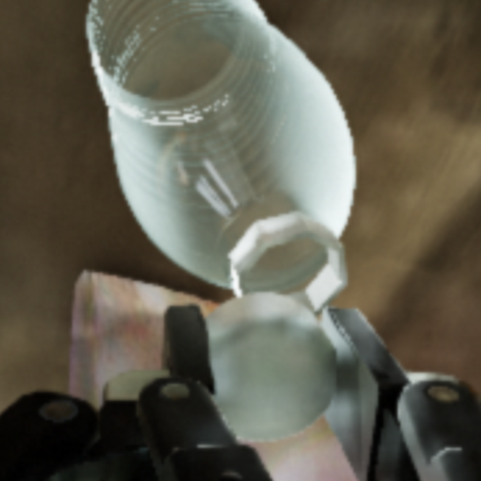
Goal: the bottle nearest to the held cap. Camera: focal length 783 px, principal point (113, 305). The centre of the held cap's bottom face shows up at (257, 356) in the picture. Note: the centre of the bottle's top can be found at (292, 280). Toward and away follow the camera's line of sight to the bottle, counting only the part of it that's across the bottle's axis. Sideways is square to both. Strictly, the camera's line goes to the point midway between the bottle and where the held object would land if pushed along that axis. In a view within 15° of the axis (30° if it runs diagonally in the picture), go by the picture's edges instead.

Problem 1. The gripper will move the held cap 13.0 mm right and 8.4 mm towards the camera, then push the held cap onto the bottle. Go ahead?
Not yet. Swing the held cap's tail end 15 deg away from the camera, pivoting on its leading end. Then make that move, and slide it straight on.

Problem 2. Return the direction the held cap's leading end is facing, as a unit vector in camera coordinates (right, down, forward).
[0.00, -0.38, 0.93]

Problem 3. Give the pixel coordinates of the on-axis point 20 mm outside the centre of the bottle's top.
(320, 338)

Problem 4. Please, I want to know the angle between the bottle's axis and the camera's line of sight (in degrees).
39 deg

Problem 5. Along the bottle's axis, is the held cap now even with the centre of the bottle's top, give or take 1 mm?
No

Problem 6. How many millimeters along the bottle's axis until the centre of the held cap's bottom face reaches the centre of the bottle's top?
8.8 mm

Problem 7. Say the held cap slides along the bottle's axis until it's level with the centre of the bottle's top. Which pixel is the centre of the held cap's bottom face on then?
(248, 330)
